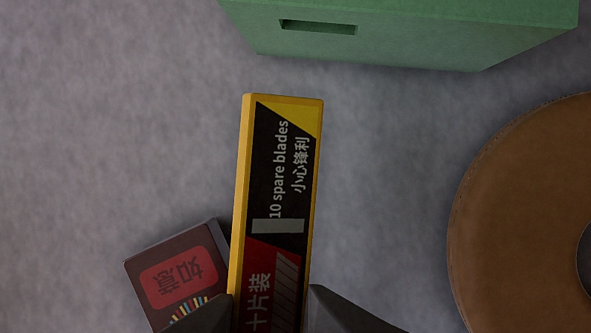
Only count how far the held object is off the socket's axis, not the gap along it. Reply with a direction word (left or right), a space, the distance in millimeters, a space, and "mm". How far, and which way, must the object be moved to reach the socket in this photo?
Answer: right 6.0 mm

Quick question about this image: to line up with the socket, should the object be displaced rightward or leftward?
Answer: It should be displaced rightward.

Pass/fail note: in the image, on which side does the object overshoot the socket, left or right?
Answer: Left

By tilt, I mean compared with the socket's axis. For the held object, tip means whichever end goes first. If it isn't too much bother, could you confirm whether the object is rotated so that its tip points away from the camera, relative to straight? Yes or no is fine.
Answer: No

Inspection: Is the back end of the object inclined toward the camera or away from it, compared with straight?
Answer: The back end is inclined 4° away from the camera.
